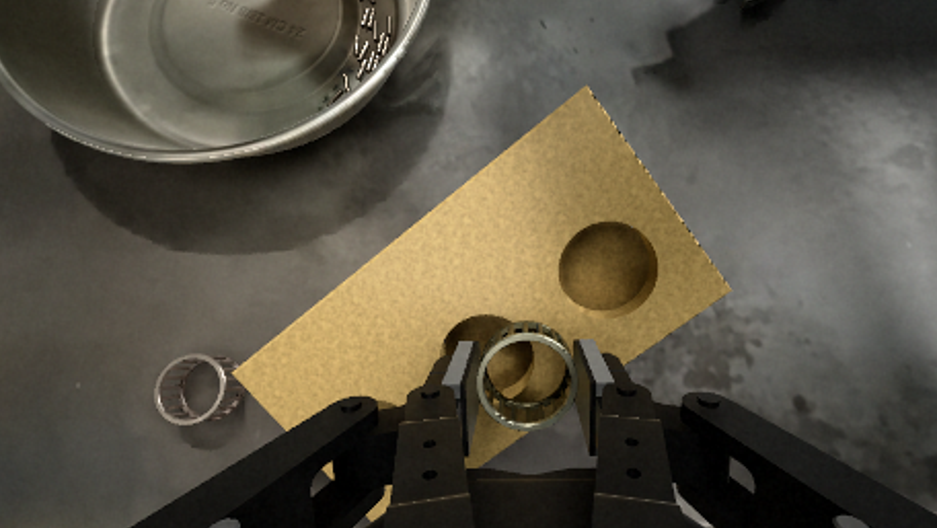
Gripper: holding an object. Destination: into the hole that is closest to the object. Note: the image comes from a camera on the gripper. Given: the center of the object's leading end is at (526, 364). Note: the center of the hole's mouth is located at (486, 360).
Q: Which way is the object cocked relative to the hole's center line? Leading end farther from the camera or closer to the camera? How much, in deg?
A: 3° farther
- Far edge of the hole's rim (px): (483, 404)
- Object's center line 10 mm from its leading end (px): (526, 374)
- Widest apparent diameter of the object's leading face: 91 px
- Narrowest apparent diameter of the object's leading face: 87 px
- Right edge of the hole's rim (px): (534, 364)
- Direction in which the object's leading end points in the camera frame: [0.02, -0.14, 0.99]
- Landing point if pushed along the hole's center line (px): (526, 363)
